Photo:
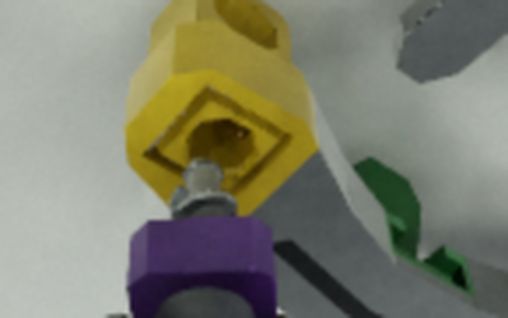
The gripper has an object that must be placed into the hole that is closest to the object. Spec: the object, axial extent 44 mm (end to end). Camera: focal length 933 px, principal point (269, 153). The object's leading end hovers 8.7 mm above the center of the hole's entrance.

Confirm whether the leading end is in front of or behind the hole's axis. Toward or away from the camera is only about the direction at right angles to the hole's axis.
In front
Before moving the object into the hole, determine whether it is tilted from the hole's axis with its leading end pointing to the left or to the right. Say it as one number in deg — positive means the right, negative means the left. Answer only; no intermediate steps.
-1.2
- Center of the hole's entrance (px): (219, 147)
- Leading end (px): (203, 166)
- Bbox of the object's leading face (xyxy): [185, 152, 221, 179]
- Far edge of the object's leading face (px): (203, 179)
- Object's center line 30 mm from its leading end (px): (204, 298)
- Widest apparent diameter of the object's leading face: 36 px
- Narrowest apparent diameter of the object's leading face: 27 px
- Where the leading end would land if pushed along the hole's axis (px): (204, 134)
